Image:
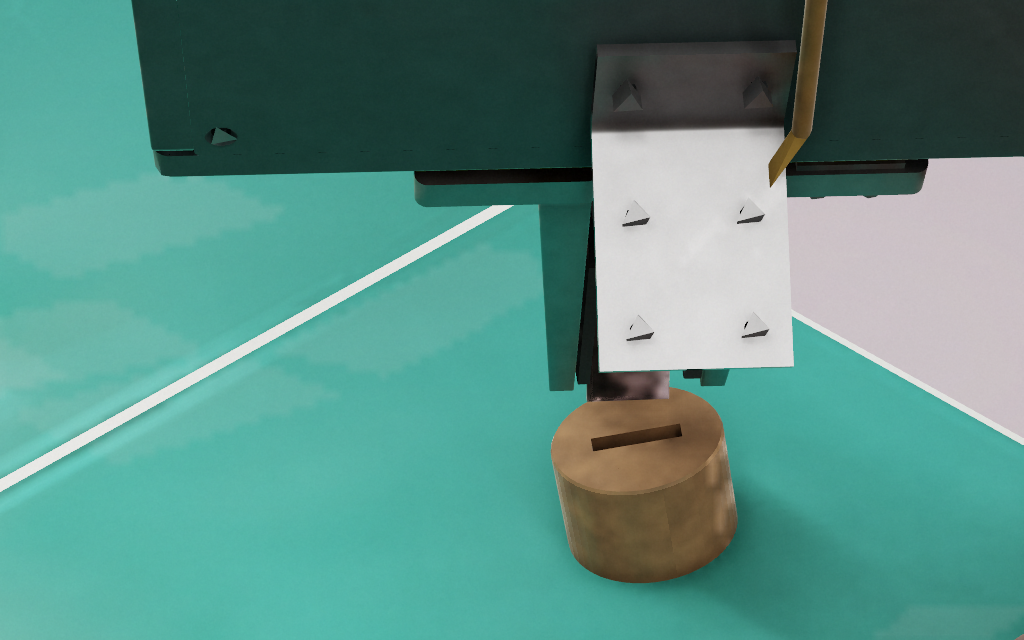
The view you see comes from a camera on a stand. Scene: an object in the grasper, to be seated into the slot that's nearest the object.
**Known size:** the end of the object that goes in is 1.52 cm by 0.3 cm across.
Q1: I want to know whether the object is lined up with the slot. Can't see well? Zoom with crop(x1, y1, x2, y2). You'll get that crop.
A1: crop(560, 330, 740, 510)
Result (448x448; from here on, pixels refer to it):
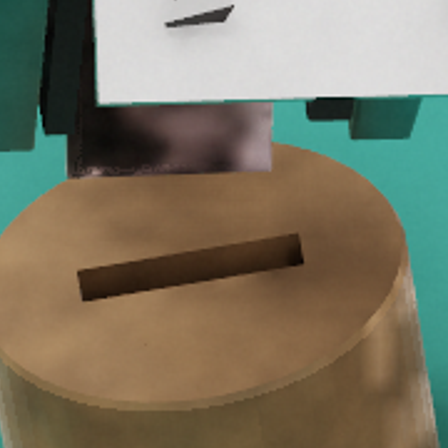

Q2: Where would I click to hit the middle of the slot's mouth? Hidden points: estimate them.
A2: [190, 267]

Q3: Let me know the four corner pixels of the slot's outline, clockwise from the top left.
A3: [76, 270], [298, 232], [304, 264], [81, 302]

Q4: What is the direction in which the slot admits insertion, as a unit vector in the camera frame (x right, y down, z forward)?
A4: [0.16, 0.81, 0.56]

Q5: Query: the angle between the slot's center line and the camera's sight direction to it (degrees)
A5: 53.1

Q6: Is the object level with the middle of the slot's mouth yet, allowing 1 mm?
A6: no

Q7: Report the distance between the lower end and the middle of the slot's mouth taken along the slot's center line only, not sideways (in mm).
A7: 5.2

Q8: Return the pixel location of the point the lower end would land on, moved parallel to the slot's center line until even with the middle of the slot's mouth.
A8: [178, 225]

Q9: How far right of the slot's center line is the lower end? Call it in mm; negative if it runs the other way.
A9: -0.3

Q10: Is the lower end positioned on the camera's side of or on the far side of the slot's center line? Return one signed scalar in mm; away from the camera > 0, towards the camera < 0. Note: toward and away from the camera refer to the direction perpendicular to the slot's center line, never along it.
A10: 5.2

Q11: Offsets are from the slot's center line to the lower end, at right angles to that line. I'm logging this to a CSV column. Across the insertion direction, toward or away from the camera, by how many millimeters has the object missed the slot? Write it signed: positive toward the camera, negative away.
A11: -5.2

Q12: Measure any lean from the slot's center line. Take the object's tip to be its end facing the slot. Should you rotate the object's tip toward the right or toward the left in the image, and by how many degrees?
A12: Toward the right, 9.4°

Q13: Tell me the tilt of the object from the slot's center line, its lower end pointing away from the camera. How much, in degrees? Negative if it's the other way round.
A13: -6.7
